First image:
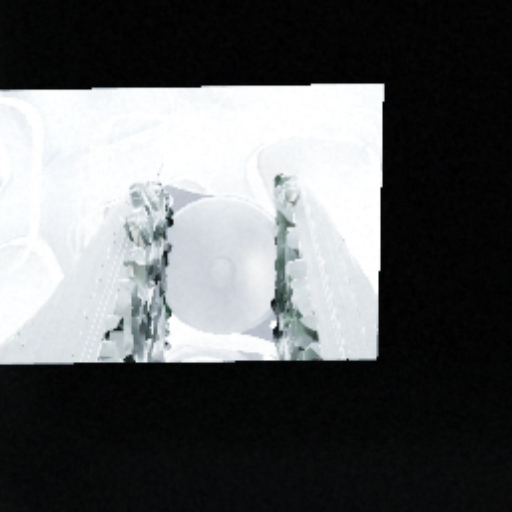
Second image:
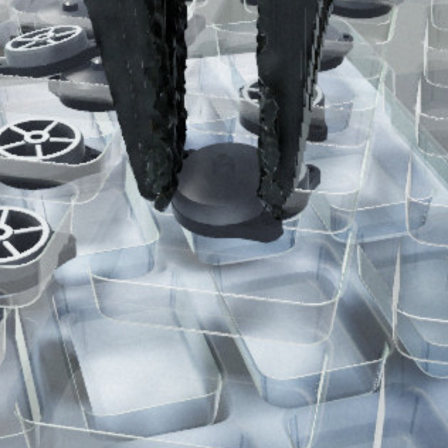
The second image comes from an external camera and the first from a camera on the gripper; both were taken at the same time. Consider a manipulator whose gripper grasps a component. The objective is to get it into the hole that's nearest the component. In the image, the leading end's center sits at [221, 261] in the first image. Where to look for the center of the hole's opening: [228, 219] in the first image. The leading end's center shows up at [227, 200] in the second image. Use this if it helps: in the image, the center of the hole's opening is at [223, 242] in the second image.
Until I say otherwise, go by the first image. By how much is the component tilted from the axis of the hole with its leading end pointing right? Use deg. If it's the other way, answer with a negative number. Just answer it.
-2.4
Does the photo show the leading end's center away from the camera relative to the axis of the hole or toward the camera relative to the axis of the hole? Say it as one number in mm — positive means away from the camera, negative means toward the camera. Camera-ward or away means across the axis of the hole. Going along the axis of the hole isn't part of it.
+4.3
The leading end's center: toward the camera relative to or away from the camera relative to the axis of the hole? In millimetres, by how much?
away, 4.3 mm
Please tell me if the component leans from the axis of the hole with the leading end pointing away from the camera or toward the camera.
away
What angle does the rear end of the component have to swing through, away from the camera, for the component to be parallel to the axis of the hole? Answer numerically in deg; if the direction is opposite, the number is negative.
+9.4
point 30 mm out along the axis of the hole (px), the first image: [203, 290]
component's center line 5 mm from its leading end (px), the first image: [221, 267]
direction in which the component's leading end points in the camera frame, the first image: [0.00, -0.09, 1.00]
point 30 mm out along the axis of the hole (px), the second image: [223, 81]
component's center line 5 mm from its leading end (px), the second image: [224, 177]
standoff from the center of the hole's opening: 5.7 mm
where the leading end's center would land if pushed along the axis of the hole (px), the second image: [227, 228]
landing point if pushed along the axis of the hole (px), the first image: [225, 248]
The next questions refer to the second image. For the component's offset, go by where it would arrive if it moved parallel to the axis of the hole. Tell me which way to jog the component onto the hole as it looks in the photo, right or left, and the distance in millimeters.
Left, 0.8 millimeters
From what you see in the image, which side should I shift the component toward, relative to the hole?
The left
